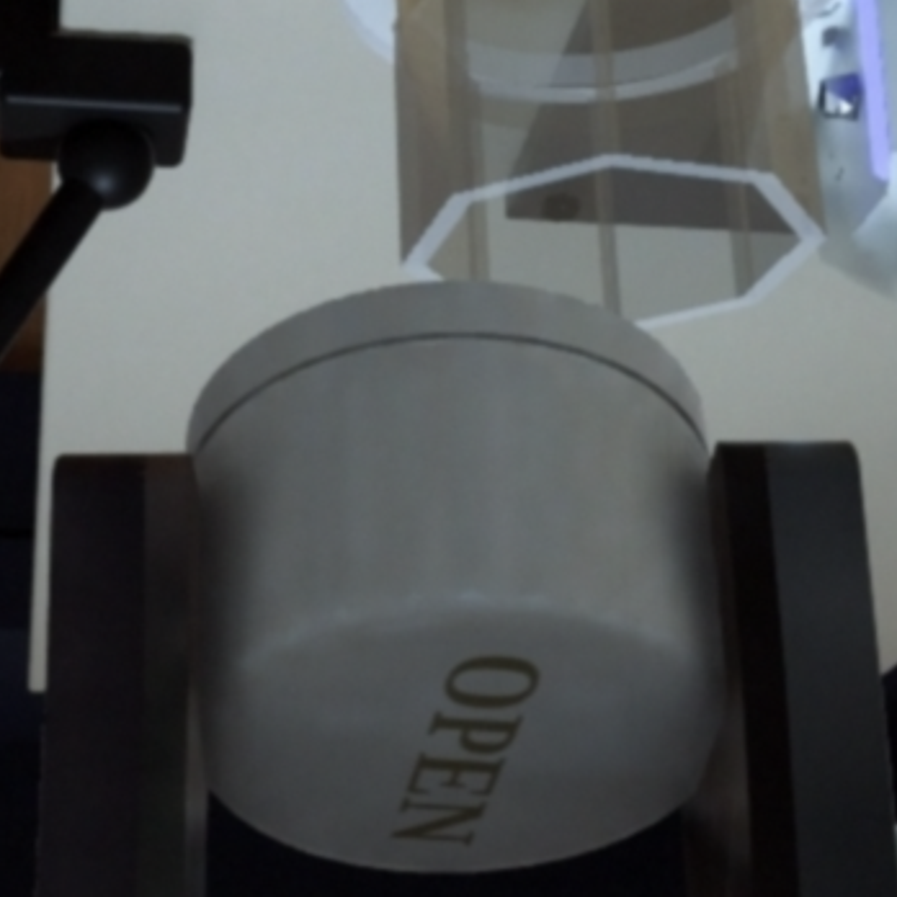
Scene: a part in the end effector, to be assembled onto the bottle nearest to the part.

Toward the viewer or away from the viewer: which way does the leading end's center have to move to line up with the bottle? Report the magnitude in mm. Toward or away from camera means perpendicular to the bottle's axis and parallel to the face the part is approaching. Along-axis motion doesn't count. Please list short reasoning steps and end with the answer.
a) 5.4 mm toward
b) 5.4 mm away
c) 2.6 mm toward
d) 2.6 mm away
Leading end at [445, 447], bottle at [611, 252]
Gap along the axis ≈ 11.1 mm
Pushed straight on, it lands at [438, 280]
Its miss has a component of 17.7 px away from the viewer
Scale that way ≈ 6.83 px/mm
Offset = 17.7 / 6.83 = 2.6 mm
Answer: c
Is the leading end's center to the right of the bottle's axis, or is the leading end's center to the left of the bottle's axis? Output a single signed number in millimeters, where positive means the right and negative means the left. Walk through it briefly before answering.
Leading end at [445, 447], bottle at [611, 252]
Gap along the axis ≈ 11.1 mm
Pushed straight on, it lands at [438, 280]
Its miss has a component of 174.2 px to the left
Scale that way ≈ 16.23 px/mm
Offset = 174.2 / 16.23 = 10.7 mm
Answer: -10.7
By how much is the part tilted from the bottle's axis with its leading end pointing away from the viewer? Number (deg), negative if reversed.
17
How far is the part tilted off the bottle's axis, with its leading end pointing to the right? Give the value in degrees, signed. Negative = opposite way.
-1
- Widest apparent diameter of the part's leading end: 518 px
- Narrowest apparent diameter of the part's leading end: 315 px
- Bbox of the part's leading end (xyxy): [186, 275, 702, 593]
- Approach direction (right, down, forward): [-0.03, -0.91, 0.42]
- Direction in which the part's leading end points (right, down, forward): [-0.04, -0.74, 0.67]
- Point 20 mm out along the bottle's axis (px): [635, 567]
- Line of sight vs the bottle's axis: 65 degrees
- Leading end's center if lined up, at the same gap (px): [624, 422]
